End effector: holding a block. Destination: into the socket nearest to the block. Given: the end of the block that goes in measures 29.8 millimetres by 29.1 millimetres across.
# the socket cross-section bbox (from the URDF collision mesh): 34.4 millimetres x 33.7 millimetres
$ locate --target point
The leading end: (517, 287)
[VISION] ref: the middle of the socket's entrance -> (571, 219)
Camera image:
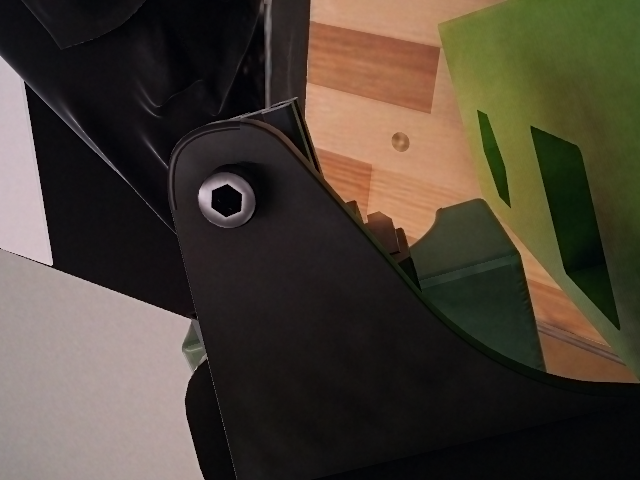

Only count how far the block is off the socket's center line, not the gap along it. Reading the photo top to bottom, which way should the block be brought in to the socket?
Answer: Toward the top

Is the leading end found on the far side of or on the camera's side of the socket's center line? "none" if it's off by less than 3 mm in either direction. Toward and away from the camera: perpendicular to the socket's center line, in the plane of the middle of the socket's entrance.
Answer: none

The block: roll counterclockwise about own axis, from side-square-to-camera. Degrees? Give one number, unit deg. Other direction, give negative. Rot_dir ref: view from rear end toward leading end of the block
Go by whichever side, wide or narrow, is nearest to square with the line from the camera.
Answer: -31

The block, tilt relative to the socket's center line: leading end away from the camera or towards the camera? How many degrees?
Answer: 0°

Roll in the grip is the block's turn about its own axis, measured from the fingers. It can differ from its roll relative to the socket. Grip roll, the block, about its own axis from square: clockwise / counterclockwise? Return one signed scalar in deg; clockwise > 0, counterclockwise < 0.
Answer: 7

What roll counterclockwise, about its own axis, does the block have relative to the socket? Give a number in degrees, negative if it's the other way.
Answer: -8
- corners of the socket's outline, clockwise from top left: (529, 124), (580, 146), (622, 334), (564, 272)
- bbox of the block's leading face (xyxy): [485, 193, 554, 394]
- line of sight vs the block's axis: 83°
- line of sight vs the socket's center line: 77°
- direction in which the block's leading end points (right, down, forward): [0.95, -0.28, -0.14]
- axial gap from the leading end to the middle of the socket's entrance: 13.6 mm
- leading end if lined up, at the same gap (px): (501, 239)
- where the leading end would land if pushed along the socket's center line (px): (588, 268)
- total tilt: 0°
